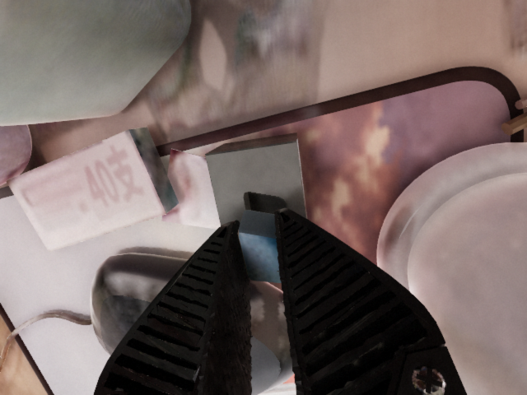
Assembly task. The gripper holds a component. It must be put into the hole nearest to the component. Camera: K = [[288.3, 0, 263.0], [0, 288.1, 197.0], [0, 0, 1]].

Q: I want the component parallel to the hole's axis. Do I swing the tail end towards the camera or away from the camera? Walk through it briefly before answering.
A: If it were straight, the component would be seen about 26° from end-on
It's seen about 32° from end-on
Its tail end leans 32 - 26 = 6° away from the camera, so its leading end points towards the camera
So: Towards
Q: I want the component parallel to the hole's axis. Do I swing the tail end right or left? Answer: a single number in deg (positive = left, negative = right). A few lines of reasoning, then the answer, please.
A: Leading end at (266, 232)
10 mm back along its center line: (264, 248)
If it were straight, that would be at (263, 245)
The difference has a component of 1.7 px right
At about 3.13 px/mm, that's 1.7 / 3.13 = 0.5 mm
Its tail end leans asin(0.5 / 10) = 3° that way, so its leading end points left
So: +3
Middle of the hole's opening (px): (269, 220)
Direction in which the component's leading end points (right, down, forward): [0.08, -0.41, 0.91]
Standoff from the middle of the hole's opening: 10.9 mm
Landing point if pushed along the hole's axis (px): (269, 220)
